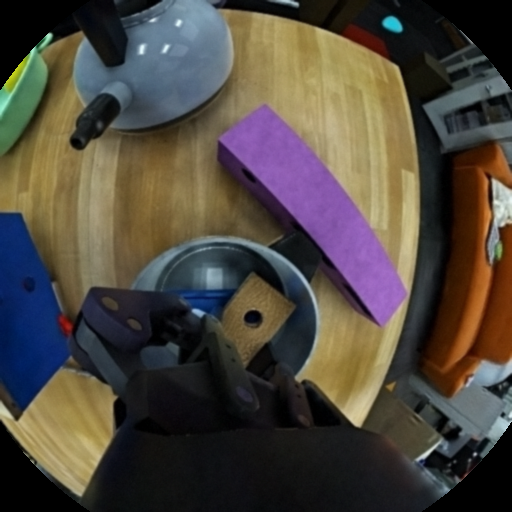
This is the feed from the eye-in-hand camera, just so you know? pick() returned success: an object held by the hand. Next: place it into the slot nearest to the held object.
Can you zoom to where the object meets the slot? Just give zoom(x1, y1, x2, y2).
zoom(210, 190, 410, 390)
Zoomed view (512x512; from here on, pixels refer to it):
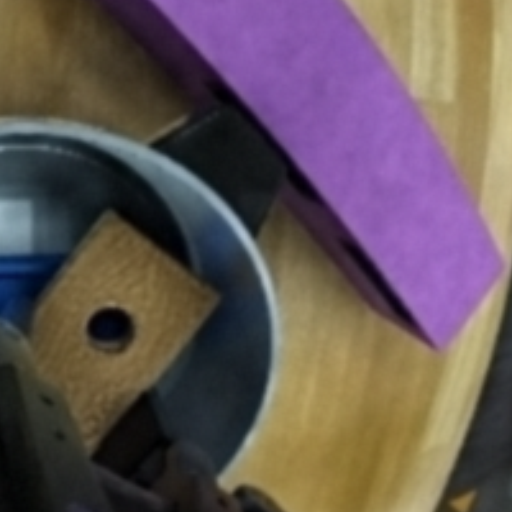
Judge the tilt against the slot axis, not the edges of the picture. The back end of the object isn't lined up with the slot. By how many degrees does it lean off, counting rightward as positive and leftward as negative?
+6.7°
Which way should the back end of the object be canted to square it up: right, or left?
It should be canted left.
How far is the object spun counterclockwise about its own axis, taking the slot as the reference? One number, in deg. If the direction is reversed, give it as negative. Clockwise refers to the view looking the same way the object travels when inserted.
9.7
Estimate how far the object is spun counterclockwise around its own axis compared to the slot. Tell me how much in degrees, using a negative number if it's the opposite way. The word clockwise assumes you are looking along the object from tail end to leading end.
9.7
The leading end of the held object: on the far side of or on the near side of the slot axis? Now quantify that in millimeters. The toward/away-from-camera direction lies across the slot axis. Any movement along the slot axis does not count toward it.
Hard to tell from this view: probably between 3.0 mm to the near side and 10.0 mm to the far side. I'd look again from closer, or from another side.
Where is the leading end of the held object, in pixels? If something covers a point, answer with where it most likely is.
(166, 251)
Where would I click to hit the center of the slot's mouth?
(266, 144)
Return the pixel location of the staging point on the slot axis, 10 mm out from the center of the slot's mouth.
(242, 170)
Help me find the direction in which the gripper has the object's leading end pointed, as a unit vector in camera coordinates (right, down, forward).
[0.61, -0.79, 0.06]
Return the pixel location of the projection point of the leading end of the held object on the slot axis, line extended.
(165, 251)
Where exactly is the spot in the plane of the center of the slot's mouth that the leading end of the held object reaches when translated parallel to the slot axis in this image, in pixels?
(264, 148)
